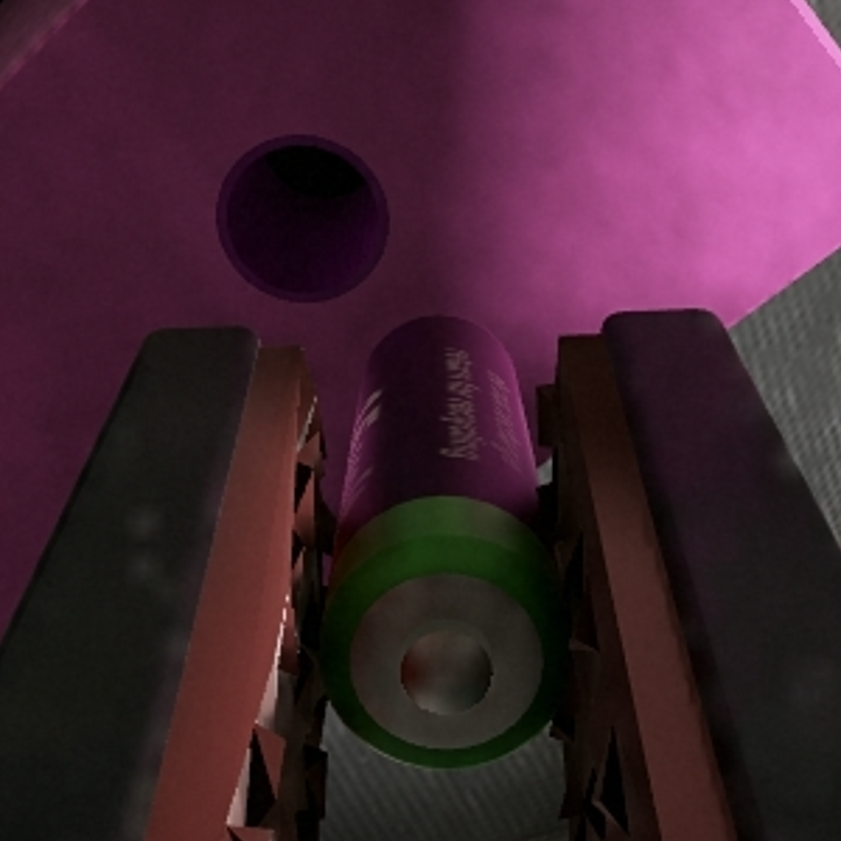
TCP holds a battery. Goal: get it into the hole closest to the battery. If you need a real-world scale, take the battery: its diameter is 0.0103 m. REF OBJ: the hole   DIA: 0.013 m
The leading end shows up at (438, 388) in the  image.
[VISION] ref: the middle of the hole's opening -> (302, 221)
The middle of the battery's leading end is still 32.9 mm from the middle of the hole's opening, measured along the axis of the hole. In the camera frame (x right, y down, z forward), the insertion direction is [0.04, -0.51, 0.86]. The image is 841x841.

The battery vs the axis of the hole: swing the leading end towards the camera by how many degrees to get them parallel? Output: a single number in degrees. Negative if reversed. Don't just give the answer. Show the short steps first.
Leading end at (438, 388)
30 mm back along its center line: (442, 546)
If it were straight, that would be at (435, 644)
The difference has a component of 92.6 px towards the camera
At about 17.37 px/mm, that's 92.6 / 17.37 = 5.3 mm
Its tail end leans asin(5.3 / 30) = 10° that way, so its leading end points away from the camera
Final answer: 10
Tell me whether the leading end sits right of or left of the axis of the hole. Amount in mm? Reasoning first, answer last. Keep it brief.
Leading end at (438, 388), hole at (302, 221)
Gap along the axis ≈ 32.9 mm
Pushed straight in, it lands at (441, 226)
Its miss has a component of 137.9 px right
Scale that way ≈ 11.73 px/mm
Offset = 137.9 / 11.73 = 11.8 mm
Final answer: 11.8 mm right
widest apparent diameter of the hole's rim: 153 px
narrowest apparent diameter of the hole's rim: 145 px
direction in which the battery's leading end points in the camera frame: [0.03, -0.35, 0.94]
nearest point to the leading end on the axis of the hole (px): (261, 382)
